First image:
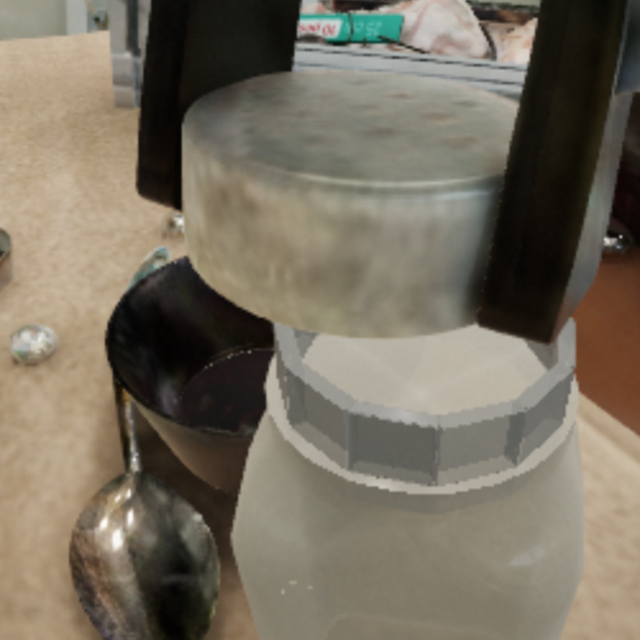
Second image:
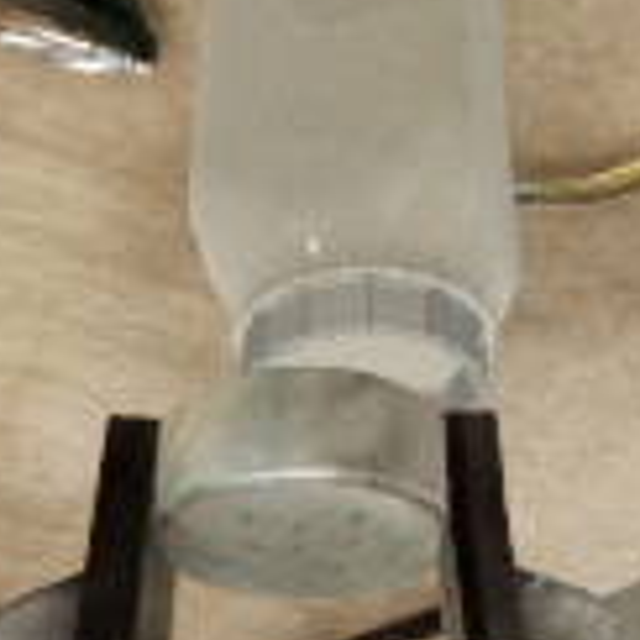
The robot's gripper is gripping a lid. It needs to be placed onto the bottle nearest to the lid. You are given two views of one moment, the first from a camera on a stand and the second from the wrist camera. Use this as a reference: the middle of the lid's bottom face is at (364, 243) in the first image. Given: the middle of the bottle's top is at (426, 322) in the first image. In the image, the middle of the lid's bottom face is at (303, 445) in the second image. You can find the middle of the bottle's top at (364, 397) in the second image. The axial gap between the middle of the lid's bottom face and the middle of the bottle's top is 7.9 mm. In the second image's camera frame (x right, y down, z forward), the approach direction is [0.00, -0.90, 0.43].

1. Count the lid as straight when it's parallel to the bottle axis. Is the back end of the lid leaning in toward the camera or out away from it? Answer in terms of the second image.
toward
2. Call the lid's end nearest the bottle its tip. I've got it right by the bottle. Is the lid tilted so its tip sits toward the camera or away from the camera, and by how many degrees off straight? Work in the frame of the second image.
Tip away from the camera, 2°
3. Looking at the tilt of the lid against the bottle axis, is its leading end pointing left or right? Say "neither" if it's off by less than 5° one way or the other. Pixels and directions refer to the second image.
neither
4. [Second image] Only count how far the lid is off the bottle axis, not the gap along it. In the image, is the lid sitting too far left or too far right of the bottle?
Left
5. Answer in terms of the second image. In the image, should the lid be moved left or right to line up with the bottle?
Right
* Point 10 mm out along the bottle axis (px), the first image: (431, 247)
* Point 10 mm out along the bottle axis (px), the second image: (365, 459)
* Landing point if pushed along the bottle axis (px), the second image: (304, 396)
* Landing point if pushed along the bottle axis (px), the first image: (363, 299)
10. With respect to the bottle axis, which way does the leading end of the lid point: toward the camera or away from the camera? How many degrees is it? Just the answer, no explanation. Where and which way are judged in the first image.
Toward, 2°
